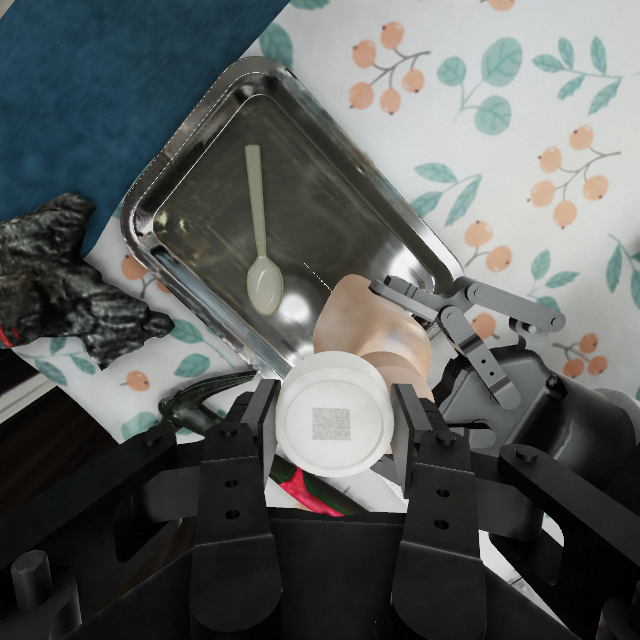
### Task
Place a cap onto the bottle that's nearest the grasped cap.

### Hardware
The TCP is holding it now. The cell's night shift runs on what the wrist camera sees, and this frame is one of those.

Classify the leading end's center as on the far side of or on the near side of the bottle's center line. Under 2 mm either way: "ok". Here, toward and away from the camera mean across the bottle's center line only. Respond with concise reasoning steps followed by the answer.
Leading end at (333, 402), bottle at (387, 411)
Gap along the axis ≈ 2.9 mm
Pushed straight on, it lands at (333, 399)
Its miss has a component of 25.9 px to the near side
Scale that way ≈ 2.4 px/mm
Offset = 25.9 / 2.4 = 10.8 mm
=> Near side
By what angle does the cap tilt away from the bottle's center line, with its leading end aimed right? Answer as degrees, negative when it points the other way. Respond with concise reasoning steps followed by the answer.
Leading end at (333, 402)
10 mm back along its center line: (333, 415)
If it were straight, that would be at (335, 414)
The difference has a component of 2.0 px left
At about 2.83 px/mm, that's 2.0 / 2.83 = 0.7 mm
Its tail end leans asin(0.7 / 10) = 4° that way, so its leading end points right
=> 4
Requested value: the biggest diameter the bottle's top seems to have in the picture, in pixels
95 px
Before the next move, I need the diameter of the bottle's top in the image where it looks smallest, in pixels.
87 px
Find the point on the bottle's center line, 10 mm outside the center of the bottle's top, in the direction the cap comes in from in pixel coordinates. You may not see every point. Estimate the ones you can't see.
(392, 423)
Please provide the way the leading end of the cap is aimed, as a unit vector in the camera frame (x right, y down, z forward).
[0.03, -0.25, 0.97]
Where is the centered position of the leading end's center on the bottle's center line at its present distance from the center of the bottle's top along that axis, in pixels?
(389, 414)
